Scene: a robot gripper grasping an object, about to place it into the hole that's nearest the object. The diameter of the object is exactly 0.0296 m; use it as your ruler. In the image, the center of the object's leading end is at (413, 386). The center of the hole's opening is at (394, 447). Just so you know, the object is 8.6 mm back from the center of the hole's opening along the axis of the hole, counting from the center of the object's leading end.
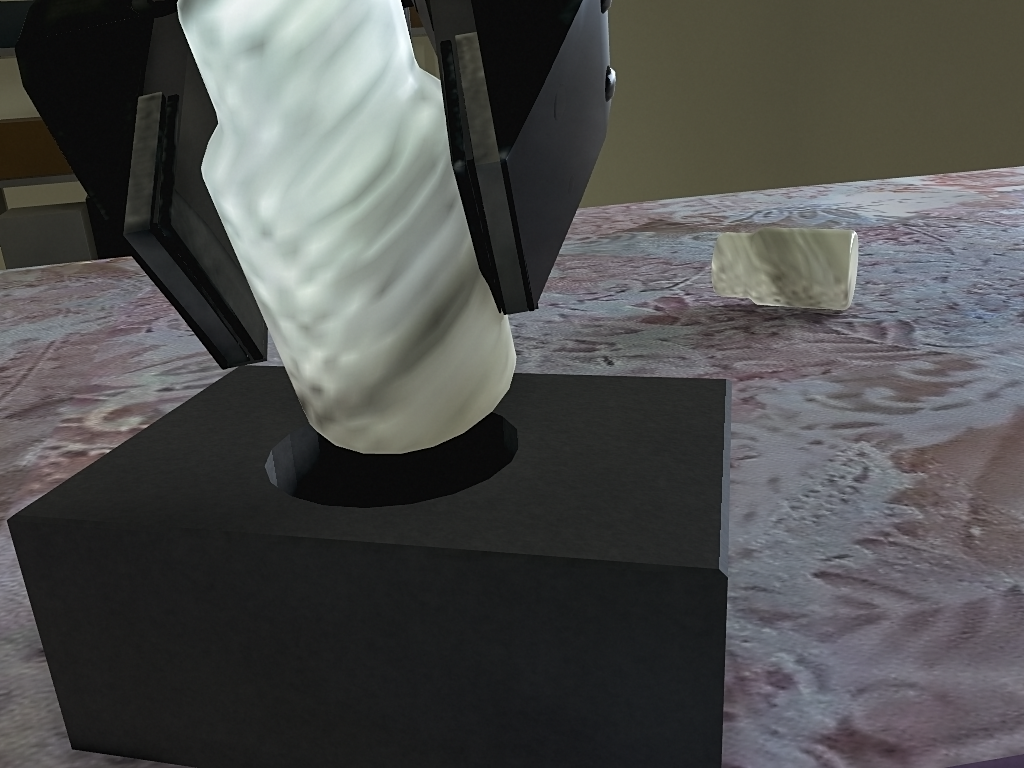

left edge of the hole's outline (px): (265, 461)

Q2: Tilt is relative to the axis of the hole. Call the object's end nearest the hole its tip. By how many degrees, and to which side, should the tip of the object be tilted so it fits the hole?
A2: 9.7° to the left

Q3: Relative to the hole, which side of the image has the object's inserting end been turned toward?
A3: Right
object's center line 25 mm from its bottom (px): (363, 230)
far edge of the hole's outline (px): (391, 402)
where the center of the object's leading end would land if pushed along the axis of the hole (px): (418, 443)
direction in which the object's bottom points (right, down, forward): [0.17, 0.75, 0.64]

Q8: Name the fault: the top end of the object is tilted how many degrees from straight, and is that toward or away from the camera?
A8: 18.4 degrees toward the camera

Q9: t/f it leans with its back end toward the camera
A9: true
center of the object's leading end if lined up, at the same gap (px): (388, 390)

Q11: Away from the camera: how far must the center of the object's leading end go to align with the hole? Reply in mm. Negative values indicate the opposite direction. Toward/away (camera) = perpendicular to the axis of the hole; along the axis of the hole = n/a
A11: -0.4

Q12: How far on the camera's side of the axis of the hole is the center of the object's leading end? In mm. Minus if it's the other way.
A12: -0.4
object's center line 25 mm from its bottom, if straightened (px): (395, 204)
